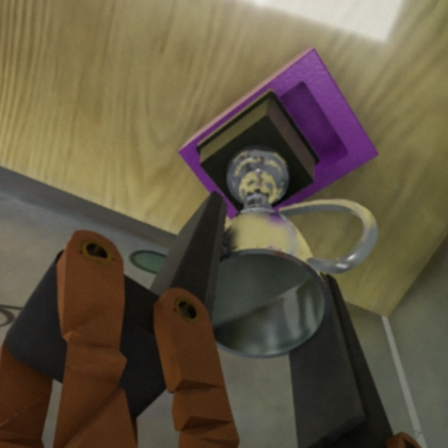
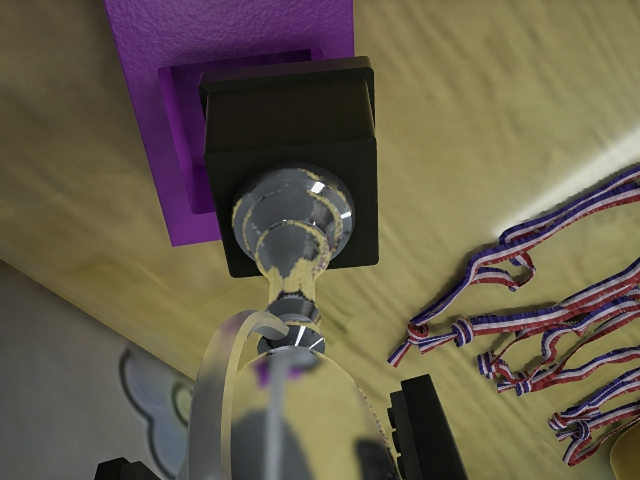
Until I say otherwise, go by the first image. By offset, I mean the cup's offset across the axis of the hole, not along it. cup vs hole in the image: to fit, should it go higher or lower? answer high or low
low
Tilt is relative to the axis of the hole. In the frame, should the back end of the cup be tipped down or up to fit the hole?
up
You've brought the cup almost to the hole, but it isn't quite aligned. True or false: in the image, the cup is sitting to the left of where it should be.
True
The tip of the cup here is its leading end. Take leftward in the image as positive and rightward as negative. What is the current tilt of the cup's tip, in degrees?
4°
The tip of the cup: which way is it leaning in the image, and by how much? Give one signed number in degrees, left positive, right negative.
4°
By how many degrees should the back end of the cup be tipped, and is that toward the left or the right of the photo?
4°, toward the left.
